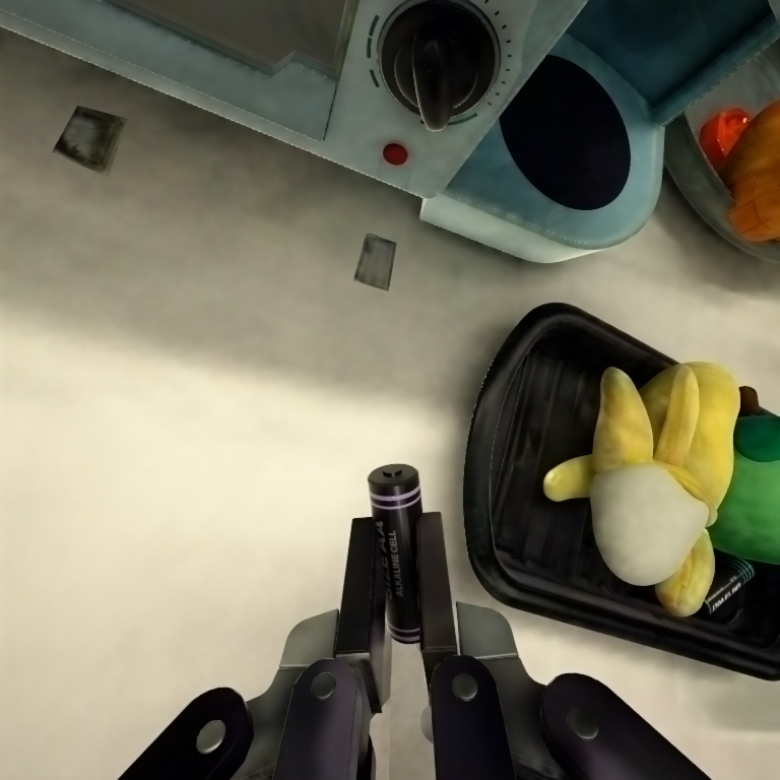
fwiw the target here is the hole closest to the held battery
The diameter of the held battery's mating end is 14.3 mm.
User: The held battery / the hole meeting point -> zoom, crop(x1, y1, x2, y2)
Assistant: crop(210, 420, 570, 780)
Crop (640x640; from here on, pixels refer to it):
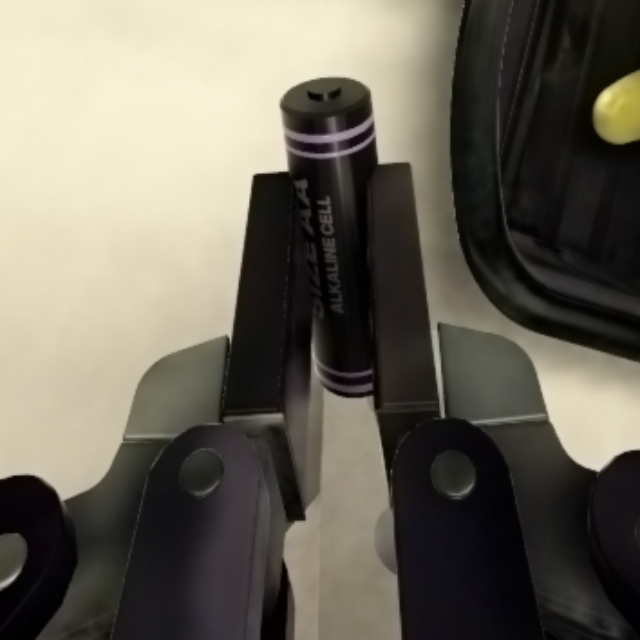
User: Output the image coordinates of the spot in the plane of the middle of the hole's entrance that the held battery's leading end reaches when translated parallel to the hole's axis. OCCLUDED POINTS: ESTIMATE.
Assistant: (368, 541)
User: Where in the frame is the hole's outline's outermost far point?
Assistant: (413, 498)
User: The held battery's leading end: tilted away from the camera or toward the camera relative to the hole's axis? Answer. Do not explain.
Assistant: away
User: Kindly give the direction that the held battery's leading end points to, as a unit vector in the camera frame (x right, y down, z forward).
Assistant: [0.12, 0.97, 0.21]
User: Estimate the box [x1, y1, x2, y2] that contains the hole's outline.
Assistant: [373, 498, 461, 582]
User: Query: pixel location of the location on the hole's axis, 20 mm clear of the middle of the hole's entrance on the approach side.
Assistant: (411, 434)
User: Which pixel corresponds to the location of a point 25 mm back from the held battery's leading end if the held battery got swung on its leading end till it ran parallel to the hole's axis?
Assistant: (348, 226)
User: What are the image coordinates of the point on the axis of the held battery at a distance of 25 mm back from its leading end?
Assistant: (341, 233)
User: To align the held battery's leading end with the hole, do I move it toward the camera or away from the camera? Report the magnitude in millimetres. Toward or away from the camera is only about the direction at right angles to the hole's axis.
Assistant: 1 mm away
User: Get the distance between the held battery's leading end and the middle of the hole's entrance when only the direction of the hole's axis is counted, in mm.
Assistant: 33
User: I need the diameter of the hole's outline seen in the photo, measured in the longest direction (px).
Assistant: 90
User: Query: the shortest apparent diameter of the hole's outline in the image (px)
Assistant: 82
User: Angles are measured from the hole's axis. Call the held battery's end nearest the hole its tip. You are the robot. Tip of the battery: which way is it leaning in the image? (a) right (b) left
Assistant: a
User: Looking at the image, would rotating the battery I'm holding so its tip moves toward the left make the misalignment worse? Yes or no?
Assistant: No
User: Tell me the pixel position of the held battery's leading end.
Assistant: (357, 365)
